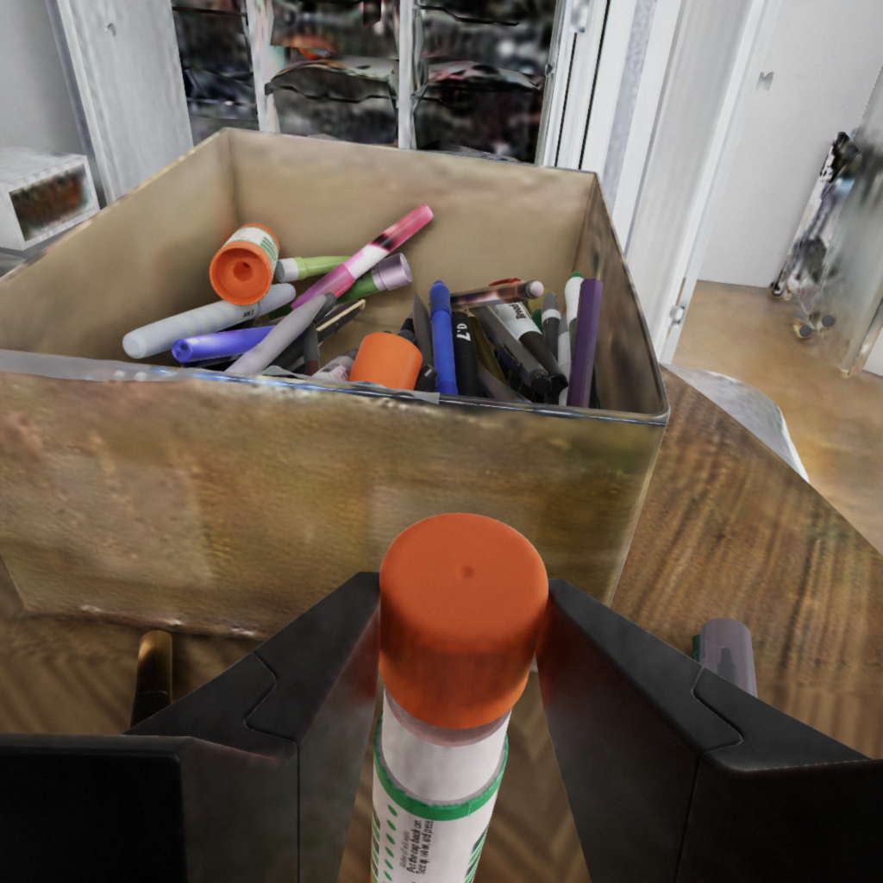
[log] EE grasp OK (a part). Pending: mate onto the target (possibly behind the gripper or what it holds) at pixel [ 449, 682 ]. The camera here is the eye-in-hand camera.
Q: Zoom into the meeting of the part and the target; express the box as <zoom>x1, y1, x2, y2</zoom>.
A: <zoom>280, 520, 580, 820</zoom>
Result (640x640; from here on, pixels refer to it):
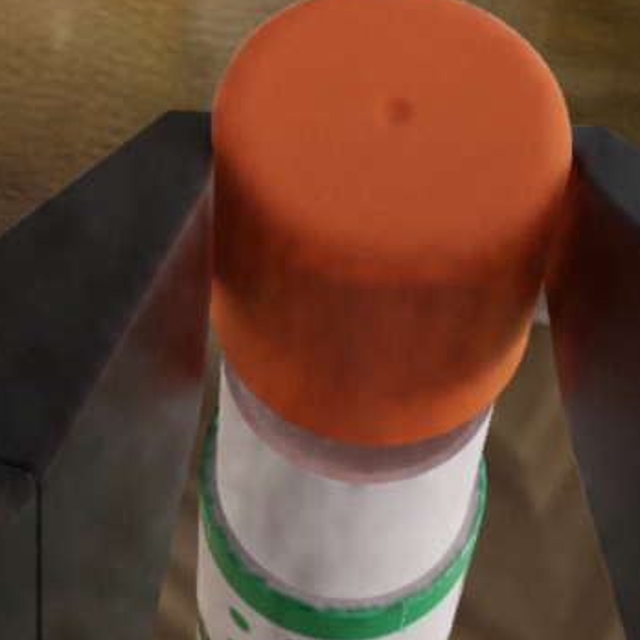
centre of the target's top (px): (361, 347)
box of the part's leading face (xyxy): [209, 159, 530, 447]
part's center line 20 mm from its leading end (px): (390, 136)
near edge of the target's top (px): (341, 483)
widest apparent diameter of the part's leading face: 322 px
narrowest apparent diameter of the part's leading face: 285 px
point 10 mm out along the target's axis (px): (372, 275)
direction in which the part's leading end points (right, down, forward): [-0.06, 0.76, 0.64]
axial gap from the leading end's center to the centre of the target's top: 0.56 cm
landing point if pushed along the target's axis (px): (364, 330)
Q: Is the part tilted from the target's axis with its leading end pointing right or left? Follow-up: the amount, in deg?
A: right, 1 deg
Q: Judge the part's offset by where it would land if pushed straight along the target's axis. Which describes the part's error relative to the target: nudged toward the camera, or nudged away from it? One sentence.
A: It's nudged away from the camera.
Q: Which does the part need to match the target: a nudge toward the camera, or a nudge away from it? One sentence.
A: It needs a nudge toward the camera.
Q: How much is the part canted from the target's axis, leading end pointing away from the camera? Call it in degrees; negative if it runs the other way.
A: 2
